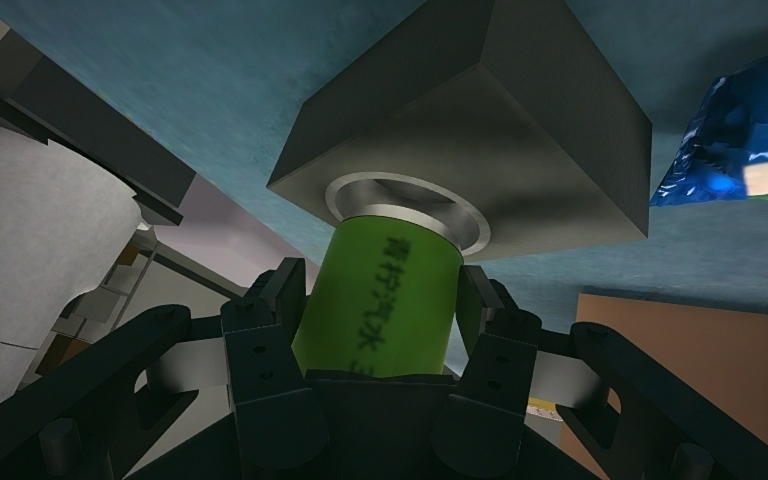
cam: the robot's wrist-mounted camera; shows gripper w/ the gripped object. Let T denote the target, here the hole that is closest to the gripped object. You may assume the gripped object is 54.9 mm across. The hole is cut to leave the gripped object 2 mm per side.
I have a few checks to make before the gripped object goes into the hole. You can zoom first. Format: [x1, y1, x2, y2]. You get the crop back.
[240, 120, 560, 440]
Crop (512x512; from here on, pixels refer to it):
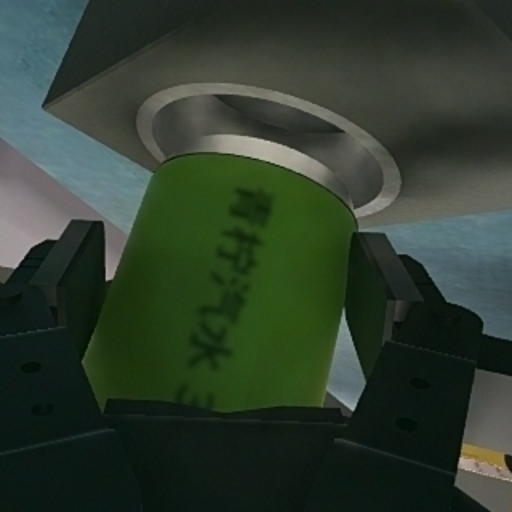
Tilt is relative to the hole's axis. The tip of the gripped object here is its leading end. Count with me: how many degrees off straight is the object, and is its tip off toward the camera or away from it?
3 degrees, away from the camera.
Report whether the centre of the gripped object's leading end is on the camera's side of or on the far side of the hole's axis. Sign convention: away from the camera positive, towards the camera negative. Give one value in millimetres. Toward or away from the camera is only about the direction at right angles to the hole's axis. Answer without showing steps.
10.4
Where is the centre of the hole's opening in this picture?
[264, 161]
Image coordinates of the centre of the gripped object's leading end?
[259, 186]
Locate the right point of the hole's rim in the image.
[379, 194]
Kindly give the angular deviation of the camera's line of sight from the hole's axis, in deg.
65°
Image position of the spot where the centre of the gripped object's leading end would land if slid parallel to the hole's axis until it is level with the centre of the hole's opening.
[262, 178]
